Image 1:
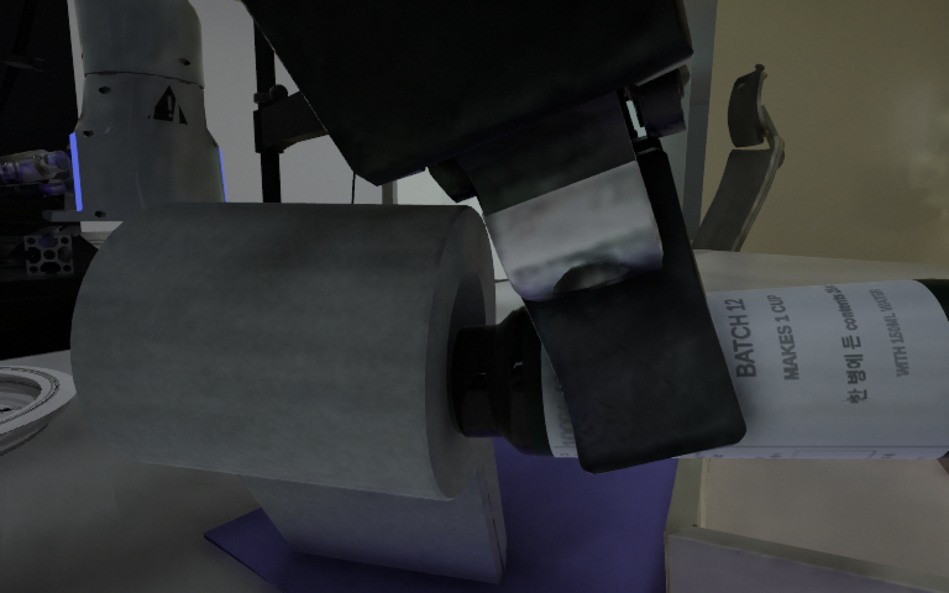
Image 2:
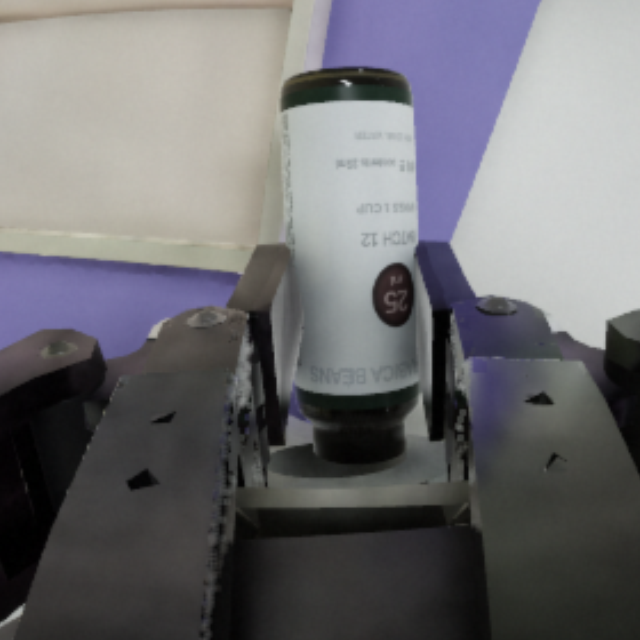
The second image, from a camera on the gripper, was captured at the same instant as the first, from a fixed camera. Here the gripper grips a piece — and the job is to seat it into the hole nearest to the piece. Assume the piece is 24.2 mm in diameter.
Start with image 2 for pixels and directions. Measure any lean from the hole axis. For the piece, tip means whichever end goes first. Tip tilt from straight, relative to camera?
7° away from the camera.
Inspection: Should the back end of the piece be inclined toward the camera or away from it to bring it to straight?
The back end should be inclined 7° away from the camera.
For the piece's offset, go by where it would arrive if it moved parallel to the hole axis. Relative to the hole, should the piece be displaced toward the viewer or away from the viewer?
Toward the viewer
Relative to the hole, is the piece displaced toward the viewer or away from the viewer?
Away from the viewer
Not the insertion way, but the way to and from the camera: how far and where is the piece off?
3 mm too far from the camera
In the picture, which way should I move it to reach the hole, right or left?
left
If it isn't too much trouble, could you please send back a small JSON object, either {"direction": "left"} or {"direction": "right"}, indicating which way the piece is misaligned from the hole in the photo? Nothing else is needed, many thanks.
{"direction": "right"}
